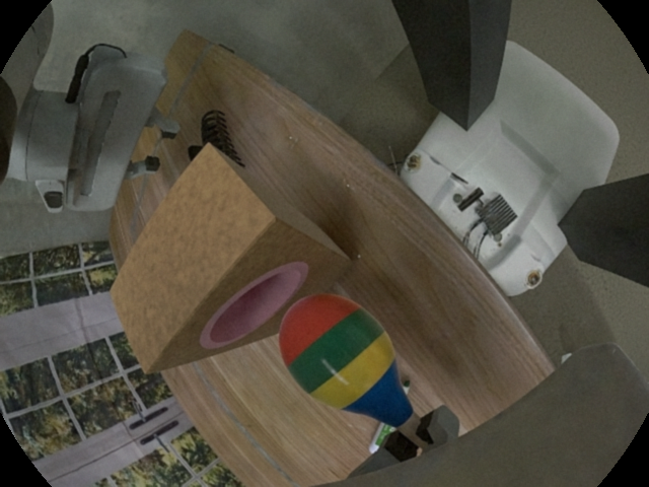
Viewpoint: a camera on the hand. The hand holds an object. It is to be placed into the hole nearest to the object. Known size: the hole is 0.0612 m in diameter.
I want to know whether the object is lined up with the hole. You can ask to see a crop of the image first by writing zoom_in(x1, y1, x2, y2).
zoom_in(130, 157, 460, 487)
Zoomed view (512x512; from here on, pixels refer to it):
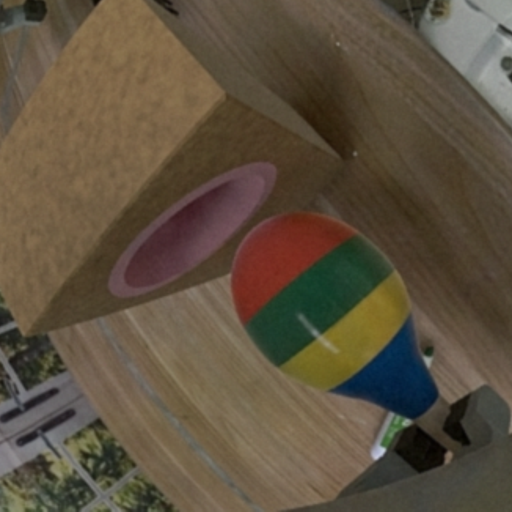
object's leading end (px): (256, 229)
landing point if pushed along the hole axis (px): (241, 212)

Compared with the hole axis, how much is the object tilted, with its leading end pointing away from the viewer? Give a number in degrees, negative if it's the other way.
+4
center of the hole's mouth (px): (197, 235)
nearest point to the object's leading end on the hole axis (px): (212, 254)
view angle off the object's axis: 74 degrees
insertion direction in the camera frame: [-0.66, -0.68, 0.30]
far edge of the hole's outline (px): (214, 248)
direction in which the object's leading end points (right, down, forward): [-0.66, -0.65, 0.37]
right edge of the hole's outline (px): (264, 181)
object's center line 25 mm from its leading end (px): (299, 278)

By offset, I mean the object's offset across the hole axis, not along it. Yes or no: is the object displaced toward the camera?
No

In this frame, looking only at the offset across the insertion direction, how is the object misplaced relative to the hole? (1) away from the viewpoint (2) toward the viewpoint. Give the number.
1
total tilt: 4 degrees
